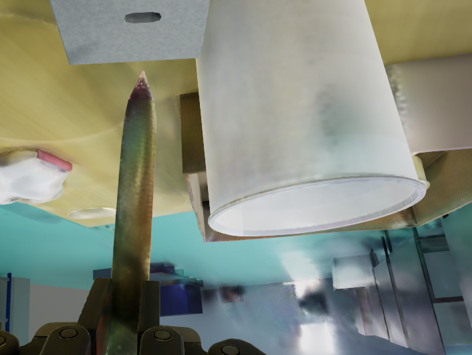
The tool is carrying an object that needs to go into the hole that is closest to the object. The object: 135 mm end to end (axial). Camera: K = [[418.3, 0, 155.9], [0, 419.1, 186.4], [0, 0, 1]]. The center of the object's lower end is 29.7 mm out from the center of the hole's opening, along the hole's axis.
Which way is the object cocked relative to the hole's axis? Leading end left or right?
right
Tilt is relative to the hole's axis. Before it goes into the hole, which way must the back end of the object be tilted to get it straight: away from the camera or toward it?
The back end must be tilted 3° toward the camera.
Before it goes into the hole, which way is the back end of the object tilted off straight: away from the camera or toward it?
The back end is tilted 3° away from the camera.
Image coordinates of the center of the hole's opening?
[142, 17]
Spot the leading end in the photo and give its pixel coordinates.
[143, 70]
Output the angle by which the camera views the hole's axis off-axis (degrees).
50 degrees
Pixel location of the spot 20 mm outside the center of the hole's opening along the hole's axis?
[145, 52]
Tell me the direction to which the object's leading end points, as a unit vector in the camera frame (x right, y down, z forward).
[0.05, -0.96, 0.26]
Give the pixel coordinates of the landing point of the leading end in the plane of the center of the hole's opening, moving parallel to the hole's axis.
[139, 17]
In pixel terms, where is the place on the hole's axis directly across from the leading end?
[146, 70]
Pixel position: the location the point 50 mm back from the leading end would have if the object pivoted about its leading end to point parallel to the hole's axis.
[150, 172]
